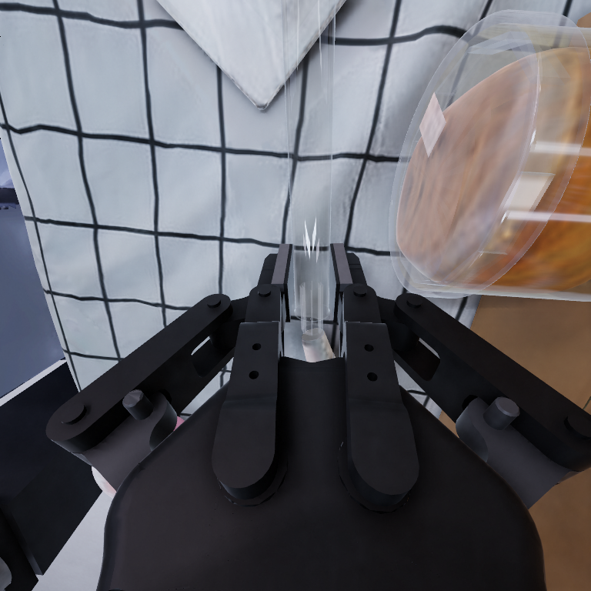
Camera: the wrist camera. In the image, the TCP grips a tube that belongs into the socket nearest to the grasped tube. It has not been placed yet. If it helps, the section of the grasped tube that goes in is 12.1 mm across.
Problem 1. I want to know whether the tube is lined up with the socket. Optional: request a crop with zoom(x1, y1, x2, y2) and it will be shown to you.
zoom(250, 270, 360, 380)
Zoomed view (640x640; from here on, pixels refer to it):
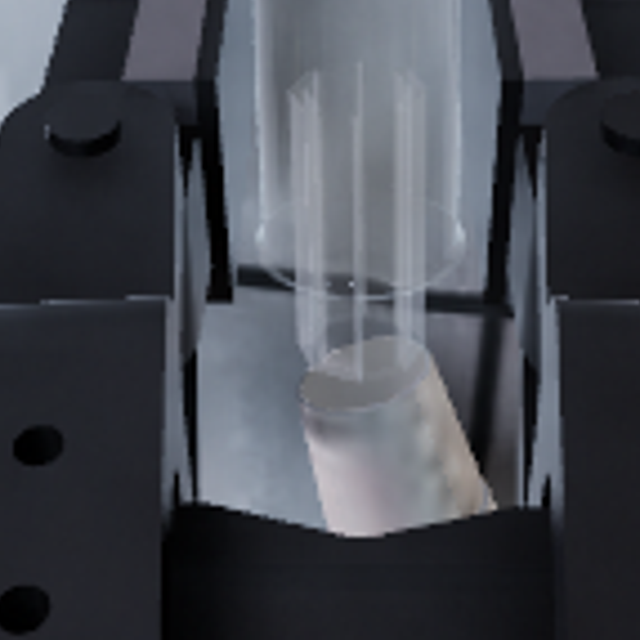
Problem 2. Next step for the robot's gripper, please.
Tilt the tube's back end 14° to the left and 8° further from the camera, pivoting on its leading end. Move the tube 0.7 mm to the left and 1.9 mm further from the camera. Then guide it straight in.
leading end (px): (361, 344)
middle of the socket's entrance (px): (363, 373)
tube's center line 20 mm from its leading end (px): (358, 175)
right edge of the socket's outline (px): (423, 353)
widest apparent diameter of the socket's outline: 126 px
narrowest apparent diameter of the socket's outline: 62 px
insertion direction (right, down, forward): [0.29, 0.89, 0.35]
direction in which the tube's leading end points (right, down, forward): [0.04, 0.88, 0.46]
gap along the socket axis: 4.3 mm
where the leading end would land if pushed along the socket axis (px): (372, 379)
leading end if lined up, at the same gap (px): (351, 338)
